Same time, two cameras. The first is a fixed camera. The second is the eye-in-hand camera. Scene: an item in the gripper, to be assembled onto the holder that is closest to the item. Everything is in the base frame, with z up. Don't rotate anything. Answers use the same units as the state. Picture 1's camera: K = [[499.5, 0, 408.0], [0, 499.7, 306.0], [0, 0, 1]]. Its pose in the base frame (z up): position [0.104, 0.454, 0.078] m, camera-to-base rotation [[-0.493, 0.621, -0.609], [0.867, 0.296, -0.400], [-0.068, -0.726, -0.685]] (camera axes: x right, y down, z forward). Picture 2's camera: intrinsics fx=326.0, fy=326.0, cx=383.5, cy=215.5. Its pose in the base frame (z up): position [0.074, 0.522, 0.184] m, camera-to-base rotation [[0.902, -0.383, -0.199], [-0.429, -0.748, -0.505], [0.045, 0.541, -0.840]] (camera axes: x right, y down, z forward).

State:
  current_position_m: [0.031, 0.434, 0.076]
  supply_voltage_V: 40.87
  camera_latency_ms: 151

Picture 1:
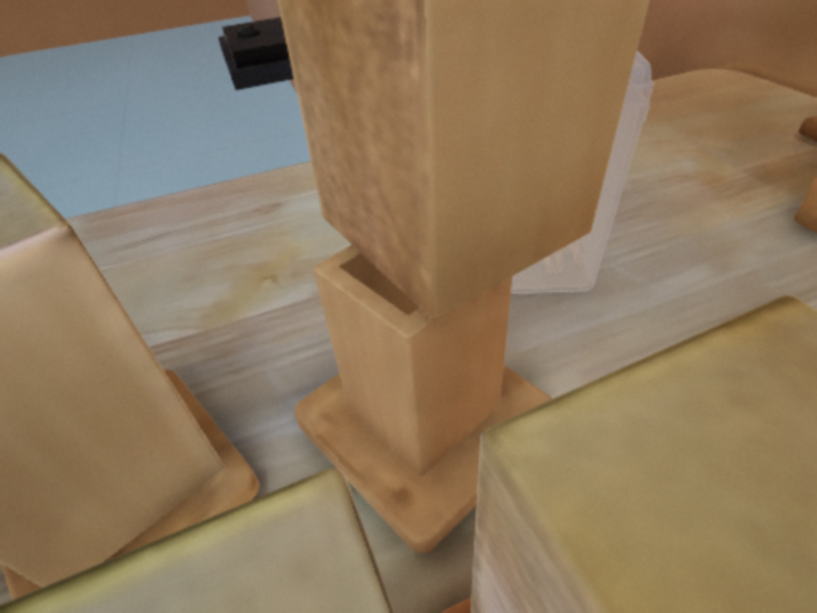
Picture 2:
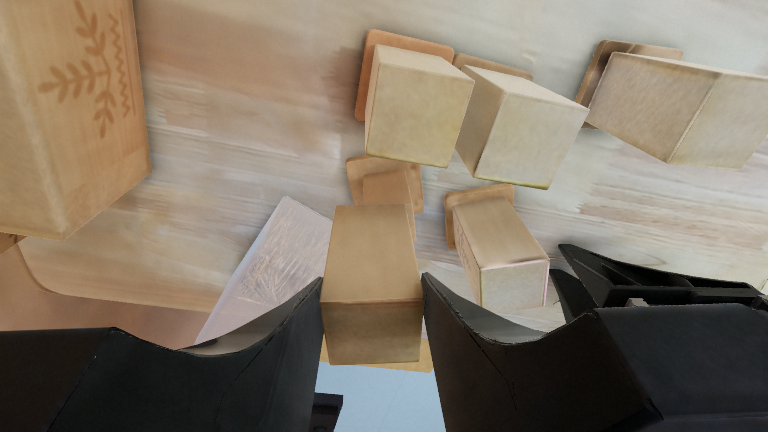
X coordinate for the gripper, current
0.031 m
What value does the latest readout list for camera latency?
151 ms
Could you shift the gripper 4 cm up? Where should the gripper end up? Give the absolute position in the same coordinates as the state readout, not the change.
[0.031, 0.434, 0.116]
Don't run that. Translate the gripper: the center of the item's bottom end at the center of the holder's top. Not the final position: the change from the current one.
[0.012, -0.003, -0.003]
